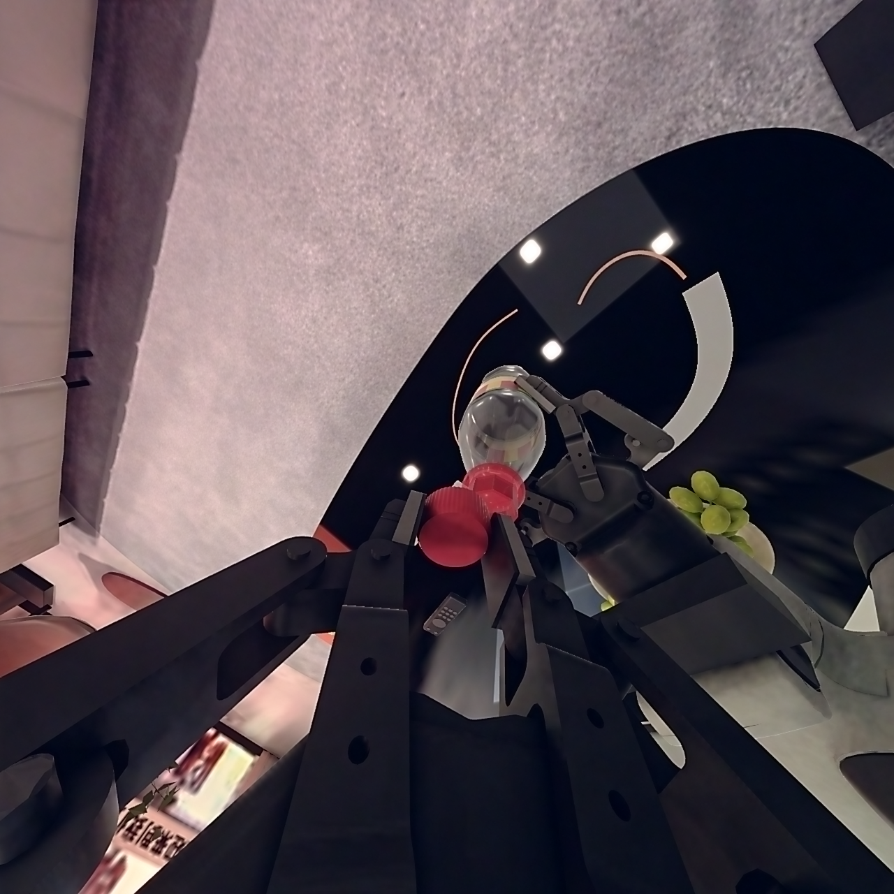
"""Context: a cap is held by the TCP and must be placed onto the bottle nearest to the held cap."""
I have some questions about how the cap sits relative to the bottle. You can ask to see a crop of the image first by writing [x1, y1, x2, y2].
[370, 390, 570, 590]
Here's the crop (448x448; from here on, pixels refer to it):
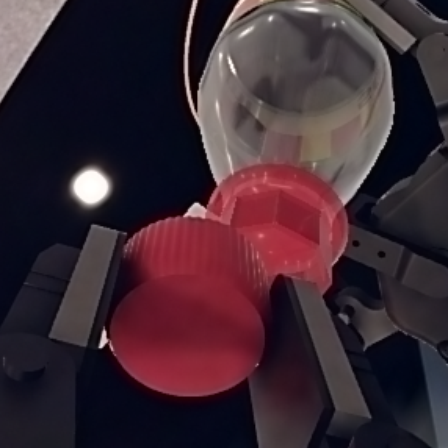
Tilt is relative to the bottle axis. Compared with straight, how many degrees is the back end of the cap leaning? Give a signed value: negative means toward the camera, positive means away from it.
-5°
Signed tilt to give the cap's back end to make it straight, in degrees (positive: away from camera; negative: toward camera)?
+5°
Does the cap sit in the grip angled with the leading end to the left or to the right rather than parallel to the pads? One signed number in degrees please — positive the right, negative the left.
0
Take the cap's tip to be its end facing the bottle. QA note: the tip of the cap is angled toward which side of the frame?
Left
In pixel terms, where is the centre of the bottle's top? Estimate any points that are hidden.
(268, 272)
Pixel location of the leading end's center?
(190, 281)
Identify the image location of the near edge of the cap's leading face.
(201, 216)
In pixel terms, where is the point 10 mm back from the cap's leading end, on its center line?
(188, 315)
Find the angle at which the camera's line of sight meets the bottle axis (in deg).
39
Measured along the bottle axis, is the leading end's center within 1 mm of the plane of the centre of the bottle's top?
no
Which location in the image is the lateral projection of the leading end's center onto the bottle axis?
(265, 294)
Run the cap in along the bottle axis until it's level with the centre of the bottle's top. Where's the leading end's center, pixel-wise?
(196, 261)
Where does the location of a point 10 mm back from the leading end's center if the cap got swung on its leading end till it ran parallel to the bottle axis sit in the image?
(179, 317)
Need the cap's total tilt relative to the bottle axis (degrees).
10
